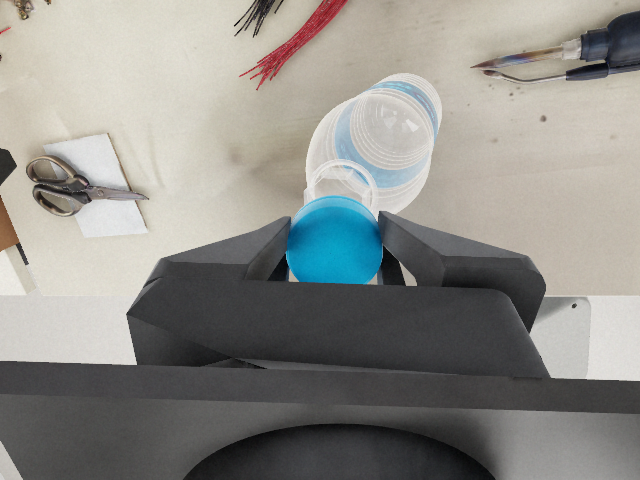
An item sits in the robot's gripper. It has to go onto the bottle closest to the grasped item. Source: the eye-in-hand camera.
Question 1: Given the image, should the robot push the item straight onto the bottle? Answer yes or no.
No. Tilt the item's tail end 15 degrees to the left and 4 degrees toward the bottom of the picture, pivoting on its leading end. Move the item 6 mm to the left and 4 mm toward the top of the picture. Then slide it straight on.
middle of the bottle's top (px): (334, 205)
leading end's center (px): (334, 238)
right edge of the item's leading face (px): (380, 240)
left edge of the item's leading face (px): (288, 237)
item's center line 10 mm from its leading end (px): (334, 249)
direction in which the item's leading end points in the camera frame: [0.03, -0.37, 0.93]
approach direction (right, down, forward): [0.29, -0.42, 0.86]
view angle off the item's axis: 22 degrees
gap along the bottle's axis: 22 mm
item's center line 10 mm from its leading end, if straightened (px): (326, 250)
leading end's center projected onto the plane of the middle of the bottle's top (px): (348, 215)
